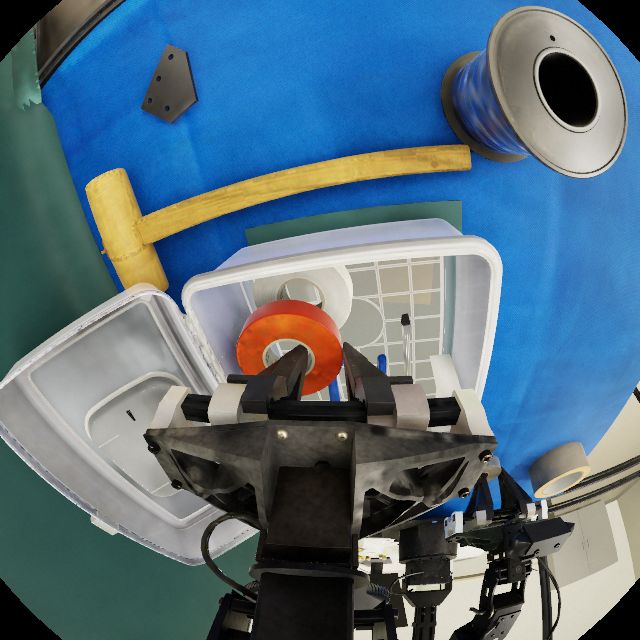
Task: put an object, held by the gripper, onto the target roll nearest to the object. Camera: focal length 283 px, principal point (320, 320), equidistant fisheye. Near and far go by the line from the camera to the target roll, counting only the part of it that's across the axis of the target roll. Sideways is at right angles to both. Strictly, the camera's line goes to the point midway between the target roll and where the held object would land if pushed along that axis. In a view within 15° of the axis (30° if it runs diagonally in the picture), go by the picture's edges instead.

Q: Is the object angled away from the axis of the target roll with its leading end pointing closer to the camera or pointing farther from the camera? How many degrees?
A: Farther, 6°

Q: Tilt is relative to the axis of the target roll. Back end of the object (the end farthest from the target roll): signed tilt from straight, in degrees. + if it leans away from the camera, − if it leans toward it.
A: -6°

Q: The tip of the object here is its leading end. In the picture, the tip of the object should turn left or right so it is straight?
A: right

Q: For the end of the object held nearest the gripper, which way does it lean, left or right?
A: right

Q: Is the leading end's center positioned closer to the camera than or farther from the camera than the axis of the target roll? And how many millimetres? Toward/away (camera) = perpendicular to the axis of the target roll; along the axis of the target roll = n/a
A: Farther, 26.7 mm

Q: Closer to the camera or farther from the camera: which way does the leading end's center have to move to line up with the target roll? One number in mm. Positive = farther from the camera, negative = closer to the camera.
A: -26.7

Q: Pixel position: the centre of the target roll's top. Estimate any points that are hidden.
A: (300, 300)

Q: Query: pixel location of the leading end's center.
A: (290, 343)

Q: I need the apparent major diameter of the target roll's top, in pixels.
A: 101 px

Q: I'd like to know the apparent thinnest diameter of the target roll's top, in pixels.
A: 86 px

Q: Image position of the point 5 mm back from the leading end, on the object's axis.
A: (290, 348)

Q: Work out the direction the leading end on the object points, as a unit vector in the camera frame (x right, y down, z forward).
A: [0.00, -0.52, 0.85]

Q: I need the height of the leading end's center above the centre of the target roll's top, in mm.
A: 17.7 mm

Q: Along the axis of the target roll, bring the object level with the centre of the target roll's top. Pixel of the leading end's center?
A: (296, 329)

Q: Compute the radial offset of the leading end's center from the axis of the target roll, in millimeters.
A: 27.2 mm
